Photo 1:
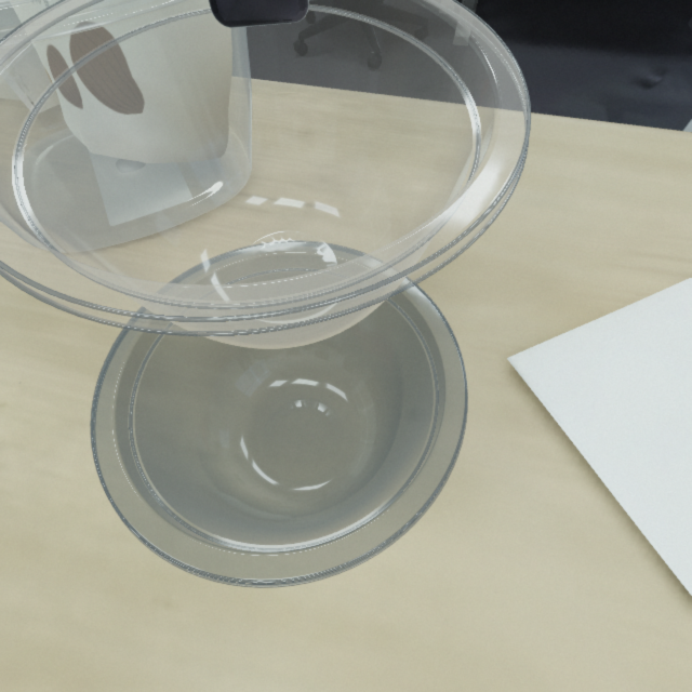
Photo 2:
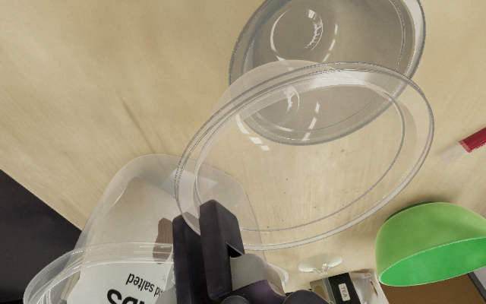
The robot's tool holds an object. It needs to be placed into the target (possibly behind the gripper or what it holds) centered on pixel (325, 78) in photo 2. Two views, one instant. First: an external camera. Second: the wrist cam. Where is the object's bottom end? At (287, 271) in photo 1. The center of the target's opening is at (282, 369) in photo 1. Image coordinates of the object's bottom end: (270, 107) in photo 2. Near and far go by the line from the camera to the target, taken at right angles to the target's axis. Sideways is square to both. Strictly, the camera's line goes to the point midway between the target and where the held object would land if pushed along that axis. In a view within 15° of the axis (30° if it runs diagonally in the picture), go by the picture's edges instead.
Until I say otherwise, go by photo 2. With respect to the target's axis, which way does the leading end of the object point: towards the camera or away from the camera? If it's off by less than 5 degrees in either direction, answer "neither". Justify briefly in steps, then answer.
Leading end at (270, 107)
50 mm back along its center line: (303, 179)
If it were straight, that would be at (292, 184)
The difference has a component of 0.5 px towards the camera
At about 1.5 px/mm, that's 0.5 / 1.5 = 0.3 mm
Its tail end leans asin(0.3 / 50) = 0° that way
Answer: neither
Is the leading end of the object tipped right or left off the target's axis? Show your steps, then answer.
Leading end at (270, 107)
50 mm back along its center line: (303, 179)
If it were straight, that would be at (292, 184)
The difference has a component of 12.0 px right
At about 2.55 px/mm, that's 12.0 / 2.55 = 4.7 mm
Its tail end leans asin(4.7 / 50) = 5° that way, so its leading end points left
Answer: left
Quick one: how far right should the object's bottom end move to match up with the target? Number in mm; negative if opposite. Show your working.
Leading end at (270, 107), target at (325, 78)
Gap along the axis ≈ 4.2 mm
Pushed straight in, it lands at (268, 103)
Its miss has a component of 61.5 px left
Scale that way ≈ 1.99 px/mm
Offset = 61.5 / 1.99 = 30.9 mm
Answer: +30.9
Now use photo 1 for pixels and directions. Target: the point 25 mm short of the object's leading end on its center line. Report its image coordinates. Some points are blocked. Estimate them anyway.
(273, 206)
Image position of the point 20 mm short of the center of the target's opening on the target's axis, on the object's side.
(269, 326)
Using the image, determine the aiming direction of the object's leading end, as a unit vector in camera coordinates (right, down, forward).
[0.00, 0.44, 0.90]
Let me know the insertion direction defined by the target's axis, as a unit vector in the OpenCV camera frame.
[0.01, 0.53, 0.85]
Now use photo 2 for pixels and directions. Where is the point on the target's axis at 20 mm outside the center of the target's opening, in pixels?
(338, 101)
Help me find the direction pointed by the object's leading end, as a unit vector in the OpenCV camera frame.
[-0.19, -0.68, 0.71]
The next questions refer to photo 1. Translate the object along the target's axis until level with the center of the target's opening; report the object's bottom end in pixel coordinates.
(288, 280)
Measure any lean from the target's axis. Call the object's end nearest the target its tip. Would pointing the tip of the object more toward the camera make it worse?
No
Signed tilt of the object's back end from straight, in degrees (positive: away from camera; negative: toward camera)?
-5°
